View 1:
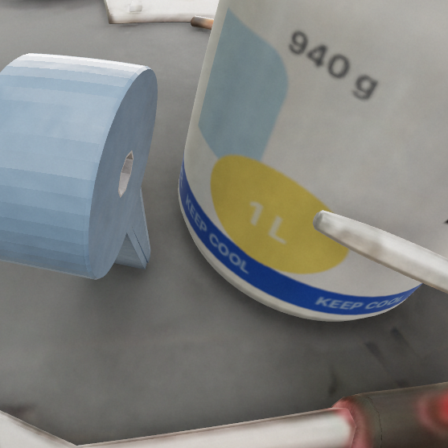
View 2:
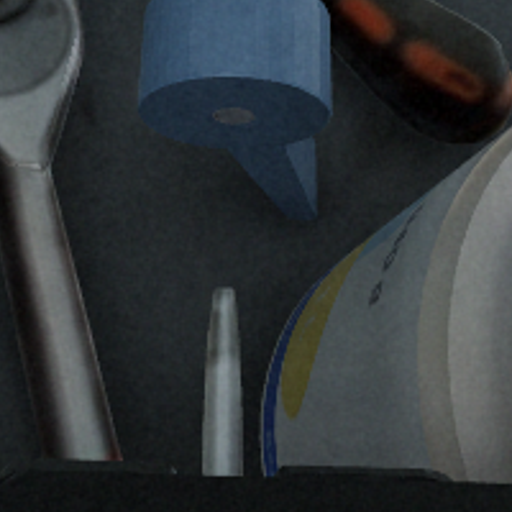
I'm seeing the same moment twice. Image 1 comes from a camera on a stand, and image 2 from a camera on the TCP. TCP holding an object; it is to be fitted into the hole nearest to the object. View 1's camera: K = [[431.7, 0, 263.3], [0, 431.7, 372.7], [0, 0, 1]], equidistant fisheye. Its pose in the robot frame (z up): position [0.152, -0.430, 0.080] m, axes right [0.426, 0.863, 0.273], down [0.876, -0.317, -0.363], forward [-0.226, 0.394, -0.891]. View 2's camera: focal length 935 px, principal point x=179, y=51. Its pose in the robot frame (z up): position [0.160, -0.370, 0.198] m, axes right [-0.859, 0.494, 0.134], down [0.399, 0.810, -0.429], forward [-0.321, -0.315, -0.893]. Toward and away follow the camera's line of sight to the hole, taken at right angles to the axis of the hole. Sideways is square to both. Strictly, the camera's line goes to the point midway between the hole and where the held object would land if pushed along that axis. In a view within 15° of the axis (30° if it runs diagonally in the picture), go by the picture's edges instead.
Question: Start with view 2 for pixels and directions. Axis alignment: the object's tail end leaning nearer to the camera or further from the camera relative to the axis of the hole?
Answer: further
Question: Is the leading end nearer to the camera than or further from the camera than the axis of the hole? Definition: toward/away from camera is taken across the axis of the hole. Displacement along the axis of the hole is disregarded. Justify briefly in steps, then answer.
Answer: View 2: leading end at x=224, y=287, hole at x=233, y=116
View 1: leading end at x=316, y=218, hole at x=125, y=173
Let g be the gap along the axis, d the offset away from view 2's camera, and s the offset to the right in view 2
s ≈ -0.8 mm
In view 2 it looks 31.2 mm out along the axis: 0.93 g + 0.38 d = 31.2
In view 1 it looks -0.5 mm across the axis (down is positive): 0.59 d - 0.81 s = -0.5
Solving: g = 34.3 mm, d = -1.9 mm
So: nearer
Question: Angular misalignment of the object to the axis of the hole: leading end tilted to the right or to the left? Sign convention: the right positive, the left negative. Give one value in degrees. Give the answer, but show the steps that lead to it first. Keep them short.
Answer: Leading end at x=224, y=287
20 mm back along its center line: x=222, y=403
If it were straight, that would be at x=220, y=402
The difference has a component of 2.2 px to the right
At about 5.71 px/mm, that's 2.2 / 5.71 = 0.4 mm
Its tail end leans asin(0.4 / 20) = 1° that way, so its leading end points to the left
So: -1
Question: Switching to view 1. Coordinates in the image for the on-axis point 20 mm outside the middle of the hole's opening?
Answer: x=235, y=198
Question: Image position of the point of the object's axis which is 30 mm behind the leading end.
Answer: x=438, y=274
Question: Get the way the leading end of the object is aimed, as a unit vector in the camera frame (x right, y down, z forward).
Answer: [-0.91, -0.22, -0.36]
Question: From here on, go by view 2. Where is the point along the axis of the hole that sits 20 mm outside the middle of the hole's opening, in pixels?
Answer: x=230, y=213
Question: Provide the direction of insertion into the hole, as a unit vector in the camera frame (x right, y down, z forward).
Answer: [0.05, -0.90, 0.44]
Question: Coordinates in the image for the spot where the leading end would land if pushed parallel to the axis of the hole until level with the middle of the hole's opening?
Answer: x=229, y=112
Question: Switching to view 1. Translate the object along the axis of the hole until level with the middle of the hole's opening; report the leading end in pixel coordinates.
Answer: x=124, y=170
